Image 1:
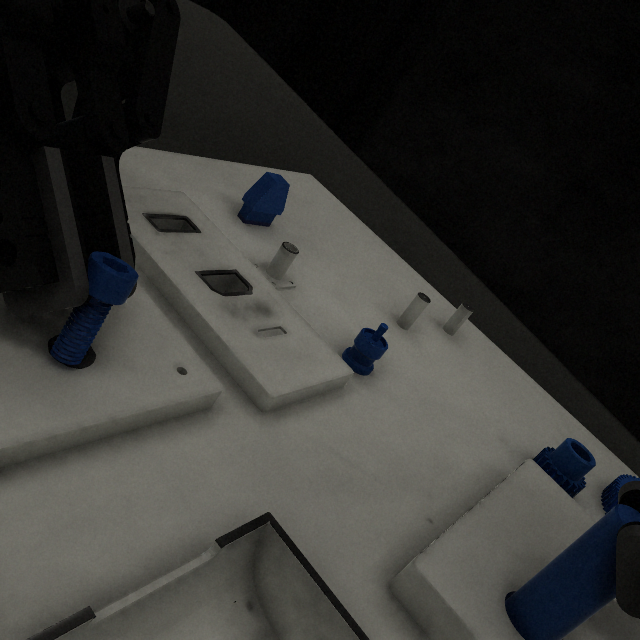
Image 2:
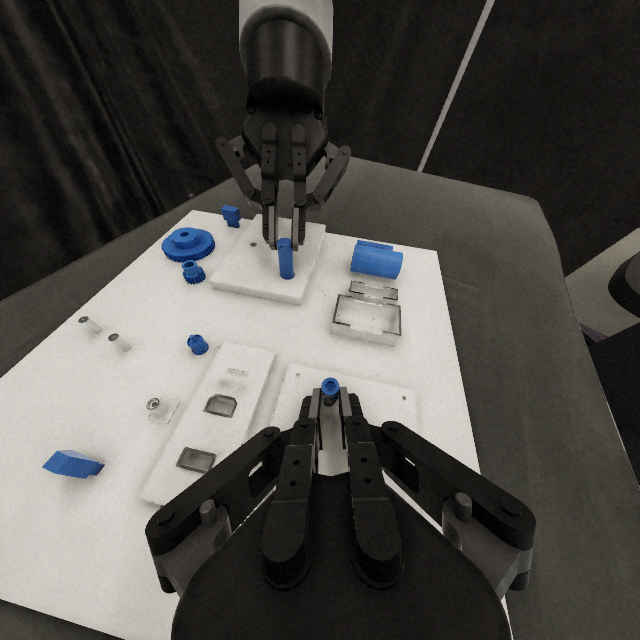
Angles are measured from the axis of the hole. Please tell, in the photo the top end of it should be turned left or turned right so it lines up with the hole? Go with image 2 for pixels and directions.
right
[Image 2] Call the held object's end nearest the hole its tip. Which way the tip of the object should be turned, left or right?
It should be turned to the left.
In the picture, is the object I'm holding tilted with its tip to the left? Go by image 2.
No
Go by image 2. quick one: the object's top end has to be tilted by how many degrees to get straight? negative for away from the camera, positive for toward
-8°
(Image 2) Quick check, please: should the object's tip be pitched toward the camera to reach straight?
Yes
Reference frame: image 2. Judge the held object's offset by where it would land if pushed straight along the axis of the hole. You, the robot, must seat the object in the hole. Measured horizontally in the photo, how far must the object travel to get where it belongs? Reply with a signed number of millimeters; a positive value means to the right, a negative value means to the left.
-3.5 mm
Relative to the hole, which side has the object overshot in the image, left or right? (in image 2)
Right
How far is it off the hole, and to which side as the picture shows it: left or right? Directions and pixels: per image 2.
3.5 mm to the right
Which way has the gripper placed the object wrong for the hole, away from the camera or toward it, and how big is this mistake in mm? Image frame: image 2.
Away from the camera, 3.1 mm.
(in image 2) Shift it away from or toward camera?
Toward
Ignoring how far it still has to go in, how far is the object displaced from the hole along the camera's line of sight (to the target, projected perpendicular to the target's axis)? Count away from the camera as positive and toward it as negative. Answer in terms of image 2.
+3.1 mm
